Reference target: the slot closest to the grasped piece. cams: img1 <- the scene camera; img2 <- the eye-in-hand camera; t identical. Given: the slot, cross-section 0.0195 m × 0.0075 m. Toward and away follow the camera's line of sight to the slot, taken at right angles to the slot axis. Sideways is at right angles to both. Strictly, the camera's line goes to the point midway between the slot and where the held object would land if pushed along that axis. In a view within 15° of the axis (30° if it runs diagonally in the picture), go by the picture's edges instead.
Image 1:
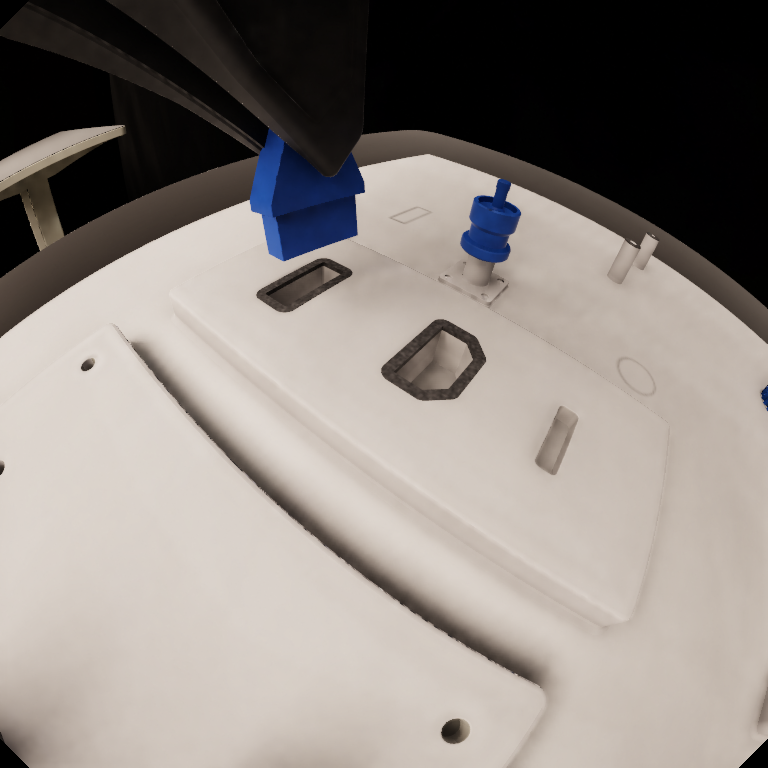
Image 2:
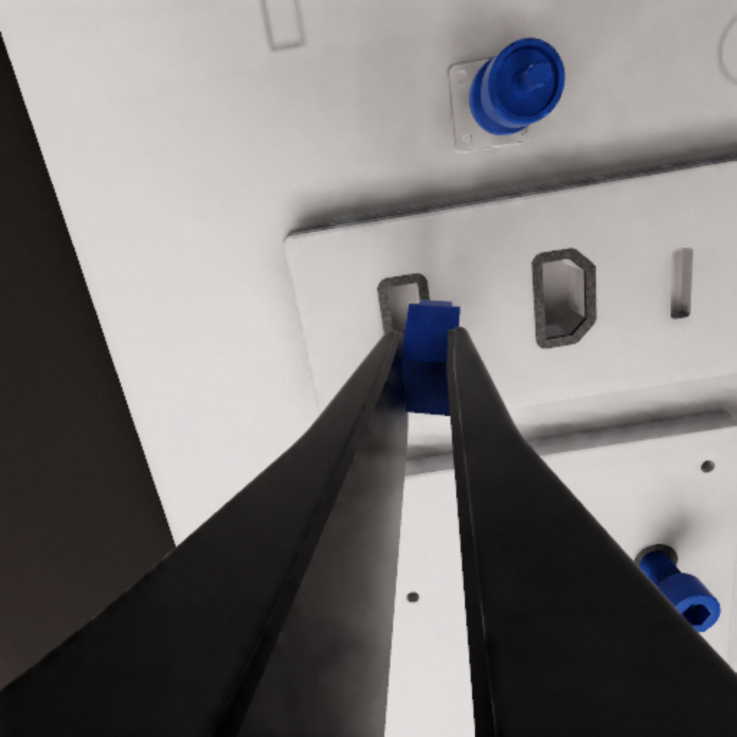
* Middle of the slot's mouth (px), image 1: (305, 282)
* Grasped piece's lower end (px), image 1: (314, 243)
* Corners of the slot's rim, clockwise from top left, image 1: (264, 293), (323, 261), (344, 272), (285, 306)
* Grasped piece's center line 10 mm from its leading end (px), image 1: (308, 198)
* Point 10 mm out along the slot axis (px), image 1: (305, 245)
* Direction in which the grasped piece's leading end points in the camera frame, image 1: [0.03, 0.73, 0.68]
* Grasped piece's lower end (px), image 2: (433, 342)
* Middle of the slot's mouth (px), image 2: (407, 325)
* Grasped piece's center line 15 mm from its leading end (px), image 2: (429, 366)
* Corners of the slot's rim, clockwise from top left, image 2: (386, 287), (418, 282), (428, 360), (397, 365)
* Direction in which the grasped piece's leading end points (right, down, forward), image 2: [0.16, -0.35, 0.92]
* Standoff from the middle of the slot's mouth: 12.5 mm
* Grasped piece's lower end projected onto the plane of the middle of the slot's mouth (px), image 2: (425, 327)
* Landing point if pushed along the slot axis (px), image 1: (314, 291)

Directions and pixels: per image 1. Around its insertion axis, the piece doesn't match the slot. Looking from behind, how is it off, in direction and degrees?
Clockwise by 11°

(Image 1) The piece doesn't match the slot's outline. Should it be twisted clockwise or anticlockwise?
anticlockwise

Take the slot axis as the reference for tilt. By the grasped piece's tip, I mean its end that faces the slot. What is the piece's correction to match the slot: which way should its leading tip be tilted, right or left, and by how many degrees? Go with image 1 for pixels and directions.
Left, 7 degrees

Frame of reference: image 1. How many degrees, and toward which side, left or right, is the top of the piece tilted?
7 degrees, left

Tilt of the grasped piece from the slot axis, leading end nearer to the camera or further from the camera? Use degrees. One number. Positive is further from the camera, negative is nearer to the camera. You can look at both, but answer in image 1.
-8

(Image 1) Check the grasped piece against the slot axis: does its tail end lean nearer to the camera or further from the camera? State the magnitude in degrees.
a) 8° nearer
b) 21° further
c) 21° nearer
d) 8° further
d

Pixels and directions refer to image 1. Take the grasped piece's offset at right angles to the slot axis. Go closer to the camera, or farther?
Farther.

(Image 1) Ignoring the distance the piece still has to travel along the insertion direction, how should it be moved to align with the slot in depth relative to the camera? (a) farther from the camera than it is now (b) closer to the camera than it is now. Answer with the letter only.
a

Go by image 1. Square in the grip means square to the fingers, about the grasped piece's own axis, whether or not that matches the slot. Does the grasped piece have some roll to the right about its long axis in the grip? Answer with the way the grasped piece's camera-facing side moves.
No

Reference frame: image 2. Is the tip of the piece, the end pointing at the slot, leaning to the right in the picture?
Yes

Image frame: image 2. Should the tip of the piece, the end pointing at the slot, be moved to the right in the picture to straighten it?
No
